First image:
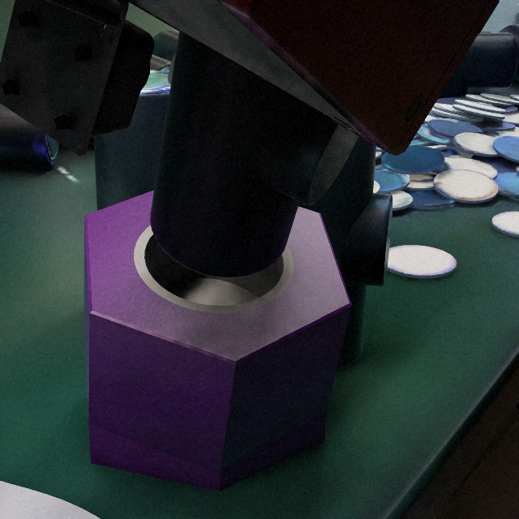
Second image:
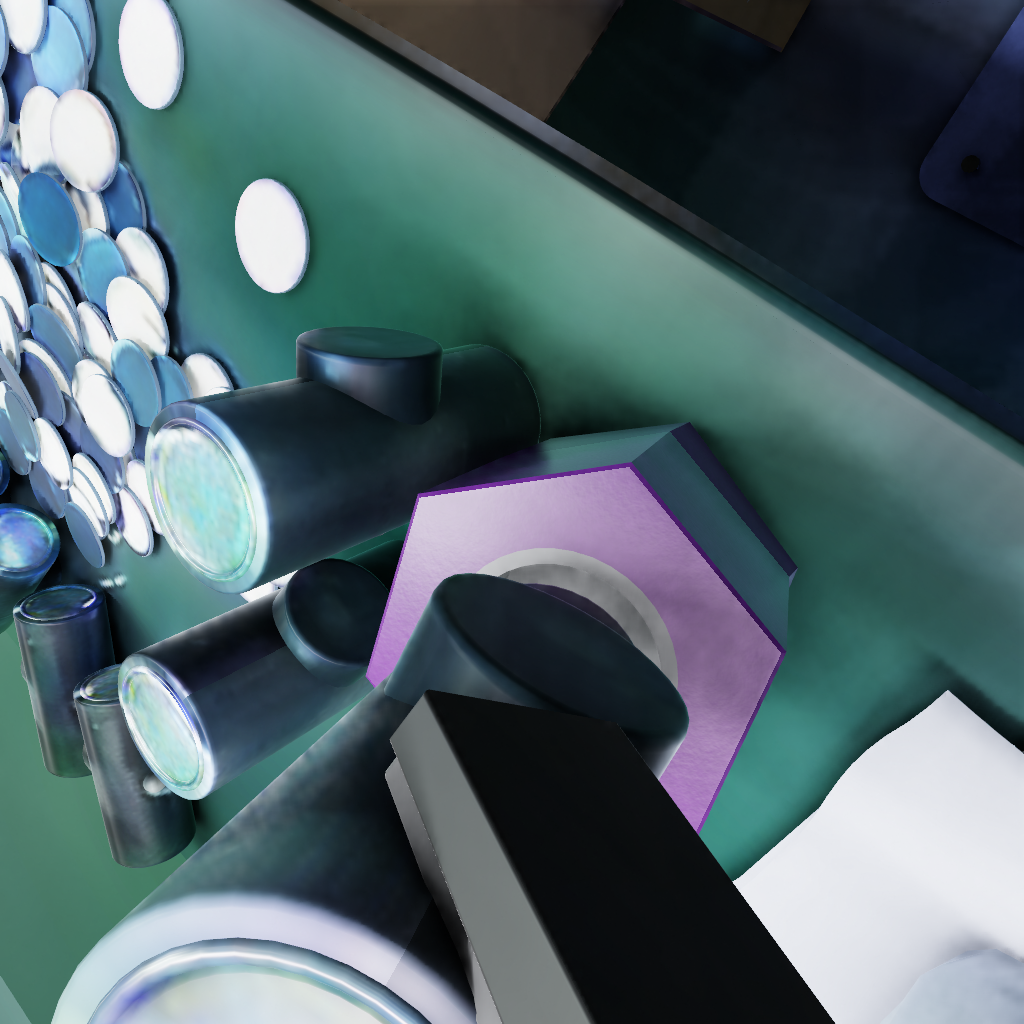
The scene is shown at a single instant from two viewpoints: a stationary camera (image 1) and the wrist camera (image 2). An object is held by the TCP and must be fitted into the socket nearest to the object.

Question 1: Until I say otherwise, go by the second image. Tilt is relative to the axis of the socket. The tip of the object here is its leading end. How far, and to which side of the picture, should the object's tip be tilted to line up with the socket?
7° to the right
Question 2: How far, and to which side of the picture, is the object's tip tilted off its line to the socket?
7° to the left
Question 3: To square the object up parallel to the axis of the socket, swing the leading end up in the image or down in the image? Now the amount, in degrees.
Up, 5 degrees
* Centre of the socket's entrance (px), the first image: (214, 257)
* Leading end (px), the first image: (218, 228)
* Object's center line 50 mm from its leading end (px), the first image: (245, 114)
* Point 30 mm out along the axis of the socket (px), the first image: (222, 188)
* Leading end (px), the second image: (537, 689)
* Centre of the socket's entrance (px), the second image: (554, 666)
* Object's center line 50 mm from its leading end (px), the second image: (475, 805)
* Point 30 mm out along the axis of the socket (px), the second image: (511, 726)
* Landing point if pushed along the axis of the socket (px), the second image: (554, 665)
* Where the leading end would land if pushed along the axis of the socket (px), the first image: (215, 258)
